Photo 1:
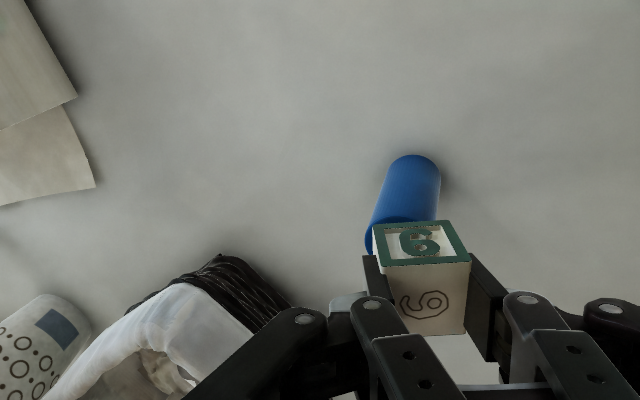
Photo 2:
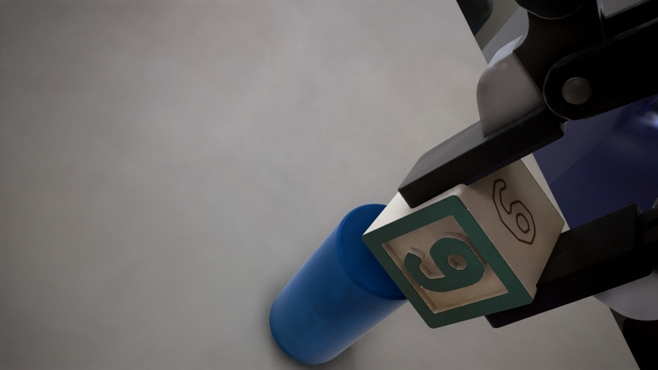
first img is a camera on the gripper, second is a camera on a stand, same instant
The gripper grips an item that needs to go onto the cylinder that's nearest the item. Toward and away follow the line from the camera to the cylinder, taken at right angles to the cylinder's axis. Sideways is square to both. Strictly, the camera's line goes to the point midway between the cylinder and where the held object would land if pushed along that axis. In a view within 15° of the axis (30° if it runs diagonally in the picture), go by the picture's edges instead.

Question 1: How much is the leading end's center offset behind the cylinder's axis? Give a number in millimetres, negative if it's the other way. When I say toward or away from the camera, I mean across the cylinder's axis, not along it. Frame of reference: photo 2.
+2
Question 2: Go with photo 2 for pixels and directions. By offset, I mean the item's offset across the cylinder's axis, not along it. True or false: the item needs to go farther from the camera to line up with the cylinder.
False
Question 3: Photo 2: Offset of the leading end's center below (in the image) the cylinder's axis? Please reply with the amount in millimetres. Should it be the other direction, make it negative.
+6
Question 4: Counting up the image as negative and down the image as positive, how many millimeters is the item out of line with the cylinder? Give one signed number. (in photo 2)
+6 mm
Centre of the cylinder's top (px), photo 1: (397, 245)
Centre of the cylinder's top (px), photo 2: (387, 248)
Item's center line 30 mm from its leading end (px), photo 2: (516, 211)
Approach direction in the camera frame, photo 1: [0.28, -0.51, 0.81]
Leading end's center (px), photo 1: (409, 255)
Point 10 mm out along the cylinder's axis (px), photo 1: (394, 260)
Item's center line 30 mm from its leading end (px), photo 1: (425, 301)
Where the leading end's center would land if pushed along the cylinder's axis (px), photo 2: (406, 259)
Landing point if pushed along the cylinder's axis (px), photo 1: (411, 244)
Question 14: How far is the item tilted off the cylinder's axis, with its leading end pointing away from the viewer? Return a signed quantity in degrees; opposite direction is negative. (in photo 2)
-9
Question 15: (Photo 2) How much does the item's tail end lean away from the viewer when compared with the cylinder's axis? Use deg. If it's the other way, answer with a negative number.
+9
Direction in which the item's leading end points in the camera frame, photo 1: [0.00, -0.41, 0.91]
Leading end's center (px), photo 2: (419, 248)
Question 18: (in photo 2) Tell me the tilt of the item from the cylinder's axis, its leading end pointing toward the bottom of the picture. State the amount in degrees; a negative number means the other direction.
-15
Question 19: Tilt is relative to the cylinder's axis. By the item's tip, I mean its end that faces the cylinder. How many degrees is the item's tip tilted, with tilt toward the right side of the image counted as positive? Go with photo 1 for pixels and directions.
-15°
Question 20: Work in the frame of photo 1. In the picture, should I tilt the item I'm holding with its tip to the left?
No
